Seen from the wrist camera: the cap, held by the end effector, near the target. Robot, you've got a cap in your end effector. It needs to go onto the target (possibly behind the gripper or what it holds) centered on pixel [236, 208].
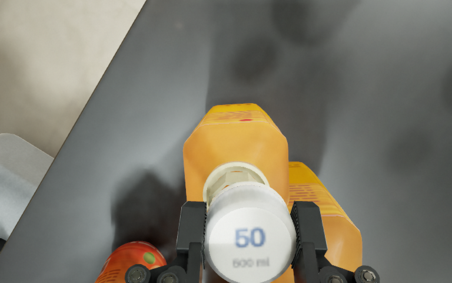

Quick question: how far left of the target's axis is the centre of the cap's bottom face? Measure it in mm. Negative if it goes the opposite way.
-4
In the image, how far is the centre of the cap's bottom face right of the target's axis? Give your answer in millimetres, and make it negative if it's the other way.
4
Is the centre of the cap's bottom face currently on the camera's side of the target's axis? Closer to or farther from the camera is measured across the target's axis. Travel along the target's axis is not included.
Yes
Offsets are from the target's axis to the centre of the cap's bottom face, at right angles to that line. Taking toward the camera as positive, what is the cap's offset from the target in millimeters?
2 mm
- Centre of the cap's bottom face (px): (247, 221)
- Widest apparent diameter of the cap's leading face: 83 px
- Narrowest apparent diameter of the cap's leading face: 78 px
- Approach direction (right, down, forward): [0.03, -0.18, 0.98]
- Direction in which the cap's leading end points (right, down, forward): [0.02, -0.19, 0.98]
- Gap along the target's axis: 19 mm
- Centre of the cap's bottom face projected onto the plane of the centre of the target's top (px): (246, 203)
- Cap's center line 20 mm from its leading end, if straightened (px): (249, 244)
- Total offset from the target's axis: 5 mm
